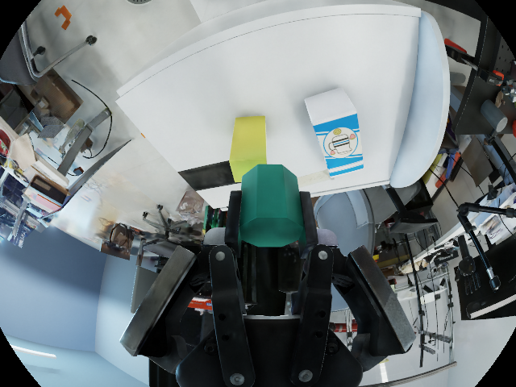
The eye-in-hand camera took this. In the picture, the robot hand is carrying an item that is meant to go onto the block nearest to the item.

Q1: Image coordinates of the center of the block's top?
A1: (249, 171)
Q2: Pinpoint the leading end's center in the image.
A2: (269, 183)
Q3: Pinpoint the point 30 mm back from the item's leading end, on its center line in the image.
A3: (270, 220)
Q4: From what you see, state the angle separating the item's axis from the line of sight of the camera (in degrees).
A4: 49°
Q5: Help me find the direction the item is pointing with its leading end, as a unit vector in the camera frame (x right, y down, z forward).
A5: [0.01, -0.78, 0.62]
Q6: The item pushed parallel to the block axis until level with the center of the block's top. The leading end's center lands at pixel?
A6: (268, 158)
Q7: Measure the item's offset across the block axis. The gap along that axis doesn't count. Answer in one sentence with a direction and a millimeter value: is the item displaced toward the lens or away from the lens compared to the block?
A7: It is displaced 16.3 mm toward the lens.
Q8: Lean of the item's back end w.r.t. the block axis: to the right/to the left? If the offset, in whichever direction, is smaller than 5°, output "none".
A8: none
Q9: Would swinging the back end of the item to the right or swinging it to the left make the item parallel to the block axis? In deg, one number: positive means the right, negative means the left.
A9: 0
